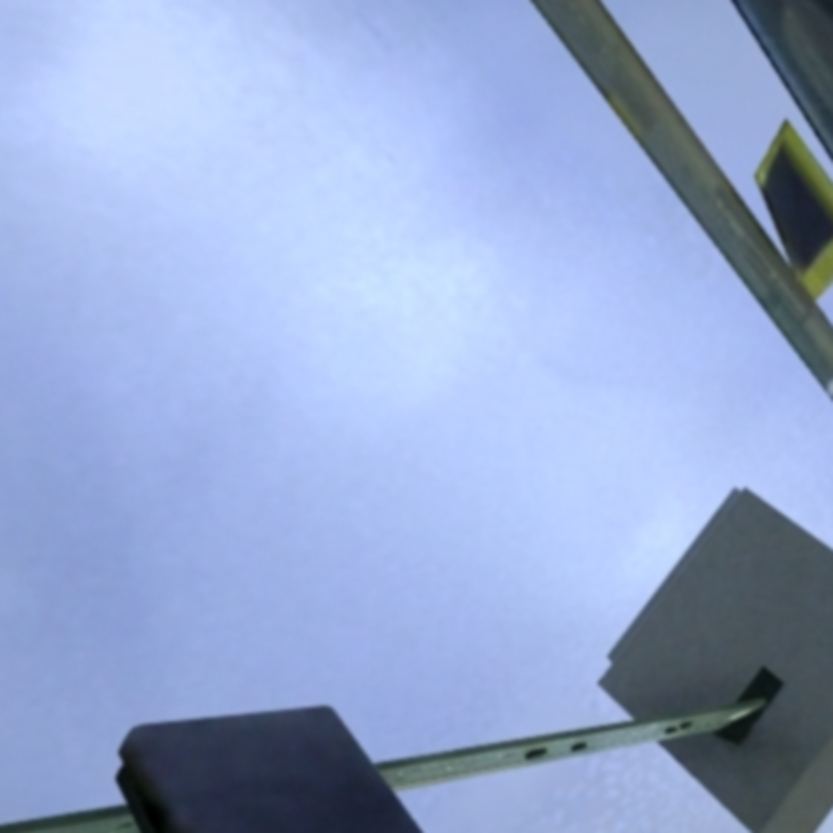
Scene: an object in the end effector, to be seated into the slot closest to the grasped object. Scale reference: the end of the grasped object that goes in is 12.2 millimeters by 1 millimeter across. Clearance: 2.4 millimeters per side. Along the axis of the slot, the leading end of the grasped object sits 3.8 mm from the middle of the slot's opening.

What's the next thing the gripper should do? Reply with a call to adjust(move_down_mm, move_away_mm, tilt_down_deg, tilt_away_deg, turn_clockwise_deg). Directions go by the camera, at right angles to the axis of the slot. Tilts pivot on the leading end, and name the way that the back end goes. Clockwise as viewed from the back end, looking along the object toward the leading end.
adjust(-1.4, 0.8, -17, -2, -30)
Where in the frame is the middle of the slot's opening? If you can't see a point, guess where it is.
[747, 709]
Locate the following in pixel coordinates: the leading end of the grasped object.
[741, 713]
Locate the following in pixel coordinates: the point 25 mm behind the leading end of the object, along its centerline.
[668, 727]
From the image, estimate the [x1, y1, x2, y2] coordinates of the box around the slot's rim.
[711, 665, 784, 753]
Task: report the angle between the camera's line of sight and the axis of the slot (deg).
24
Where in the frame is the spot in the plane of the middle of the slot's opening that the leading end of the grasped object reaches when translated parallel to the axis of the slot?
[748, 717]
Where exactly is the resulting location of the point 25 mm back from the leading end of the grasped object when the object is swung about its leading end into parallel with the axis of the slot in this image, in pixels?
[686, 689]
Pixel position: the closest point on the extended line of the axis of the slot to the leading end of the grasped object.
[740, 705]
